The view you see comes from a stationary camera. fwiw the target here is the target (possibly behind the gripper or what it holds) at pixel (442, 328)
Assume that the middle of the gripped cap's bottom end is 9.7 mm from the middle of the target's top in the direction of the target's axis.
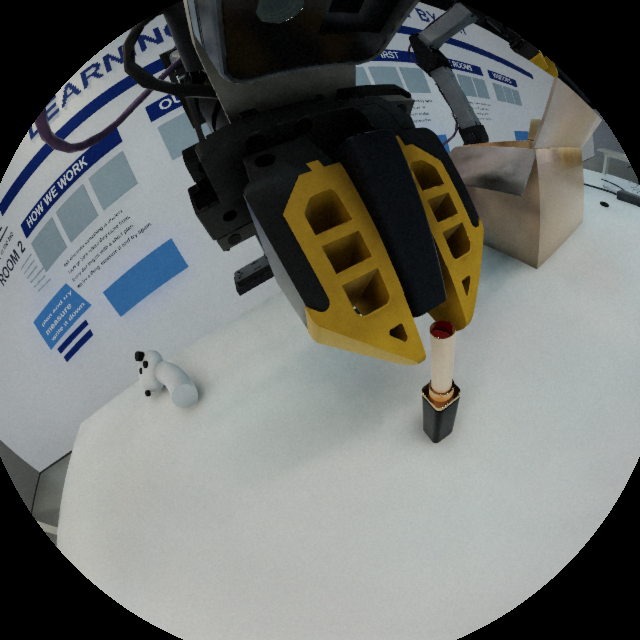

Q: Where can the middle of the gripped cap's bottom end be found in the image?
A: x=419, y=301

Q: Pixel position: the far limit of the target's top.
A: x=441, y=319

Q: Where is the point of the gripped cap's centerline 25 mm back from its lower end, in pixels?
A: x=397, y=227

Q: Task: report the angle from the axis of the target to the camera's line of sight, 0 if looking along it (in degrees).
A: 46.0

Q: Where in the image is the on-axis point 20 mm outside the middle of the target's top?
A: x=439, y=277

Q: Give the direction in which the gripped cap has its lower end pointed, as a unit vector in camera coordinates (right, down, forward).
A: [0.40, 0.82, 0.40]

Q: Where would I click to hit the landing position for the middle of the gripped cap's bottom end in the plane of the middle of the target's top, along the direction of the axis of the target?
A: x=421, y=323

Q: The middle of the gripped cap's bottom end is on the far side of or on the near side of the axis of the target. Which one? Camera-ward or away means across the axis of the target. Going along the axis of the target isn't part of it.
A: far side

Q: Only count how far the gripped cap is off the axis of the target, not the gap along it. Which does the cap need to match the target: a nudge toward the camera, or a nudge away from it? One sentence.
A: It needs a nudge toward the camera.

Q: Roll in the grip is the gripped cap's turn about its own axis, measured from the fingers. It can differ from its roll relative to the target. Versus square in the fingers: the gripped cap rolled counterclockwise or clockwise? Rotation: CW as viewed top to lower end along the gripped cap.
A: clockwise

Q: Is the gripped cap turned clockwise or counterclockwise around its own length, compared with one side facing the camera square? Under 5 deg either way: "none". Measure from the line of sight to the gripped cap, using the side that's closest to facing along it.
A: counterclockwise

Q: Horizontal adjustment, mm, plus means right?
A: 7.1 mm

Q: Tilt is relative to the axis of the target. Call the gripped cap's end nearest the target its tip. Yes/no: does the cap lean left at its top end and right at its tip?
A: yes

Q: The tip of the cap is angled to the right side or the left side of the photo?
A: It is angled to the right side.

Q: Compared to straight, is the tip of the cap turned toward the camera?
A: Yes

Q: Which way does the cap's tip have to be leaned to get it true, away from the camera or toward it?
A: Away
